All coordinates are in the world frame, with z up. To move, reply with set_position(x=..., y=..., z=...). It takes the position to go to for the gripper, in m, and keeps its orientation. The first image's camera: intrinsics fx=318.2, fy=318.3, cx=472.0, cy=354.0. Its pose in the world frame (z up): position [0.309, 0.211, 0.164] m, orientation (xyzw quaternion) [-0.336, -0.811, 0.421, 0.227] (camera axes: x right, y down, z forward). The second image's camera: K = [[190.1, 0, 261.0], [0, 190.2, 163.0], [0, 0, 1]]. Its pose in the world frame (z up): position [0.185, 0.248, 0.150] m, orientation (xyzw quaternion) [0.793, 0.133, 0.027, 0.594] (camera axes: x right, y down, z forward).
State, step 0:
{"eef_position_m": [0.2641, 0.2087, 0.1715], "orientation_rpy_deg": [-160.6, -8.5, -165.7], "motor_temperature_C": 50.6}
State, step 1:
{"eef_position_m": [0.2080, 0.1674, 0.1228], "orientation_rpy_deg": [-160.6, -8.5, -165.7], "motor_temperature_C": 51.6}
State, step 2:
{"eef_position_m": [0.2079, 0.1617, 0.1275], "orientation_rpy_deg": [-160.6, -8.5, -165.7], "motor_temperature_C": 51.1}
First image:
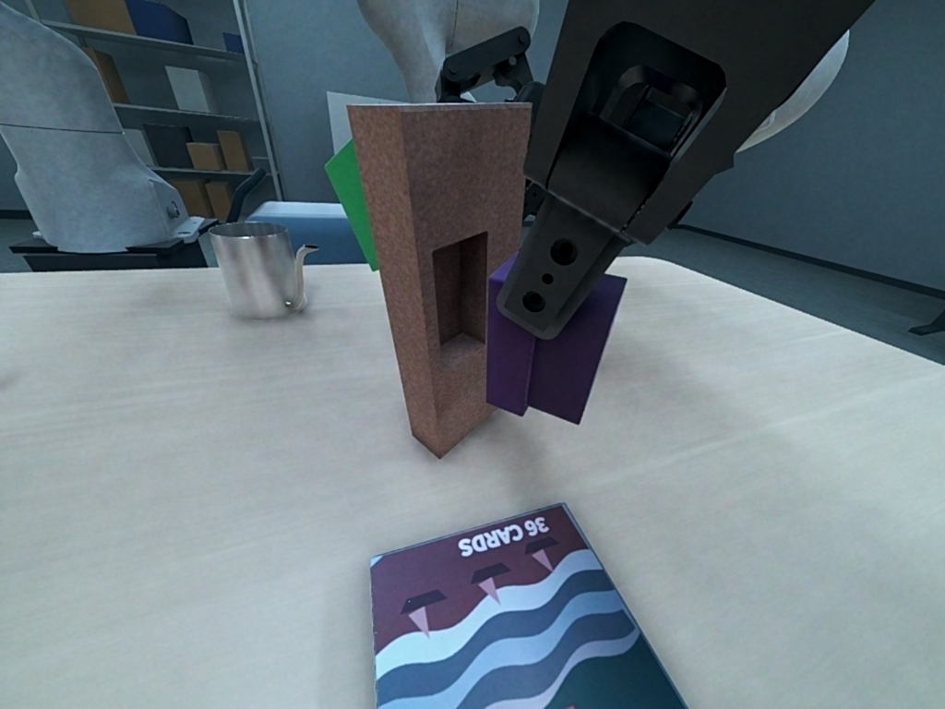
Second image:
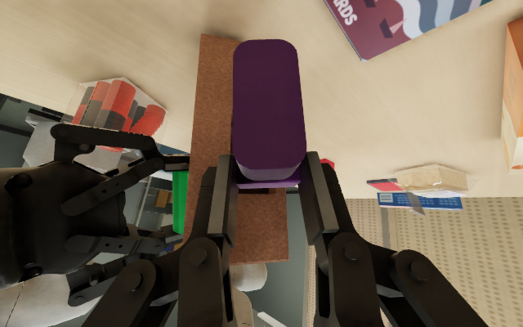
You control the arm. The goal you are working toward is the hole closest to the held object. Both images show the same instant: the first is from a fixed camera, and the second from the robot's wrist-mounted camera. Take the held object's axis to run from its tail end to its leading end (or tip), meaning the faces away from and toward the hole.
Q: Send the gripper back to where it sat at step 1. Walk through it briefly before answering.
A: Now at [0.2079, 0.1617, 0.1275]
Move by [0.0001, 0.0057, -0.0047]
x: 0.2079 + 0.0001 = 0.2080
y: 0.1617 + 0.0057 = 0.1674
z: 0.1275 - 0.0047 = 0.1228
Final answer: set_position(x=0.2080, y=0.1674, z=0.1228)
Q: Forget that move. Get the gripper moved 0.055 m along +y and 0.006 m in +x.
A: set_position(x=0.2139, y=0.2167, z=0.1275)
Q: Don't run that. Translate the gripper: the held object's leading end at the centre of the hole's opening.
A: set_position(x=0.2056, y=0.1361, z=0.1278)
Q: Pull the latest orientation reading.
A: [-160.6, -8.5, -165.7]
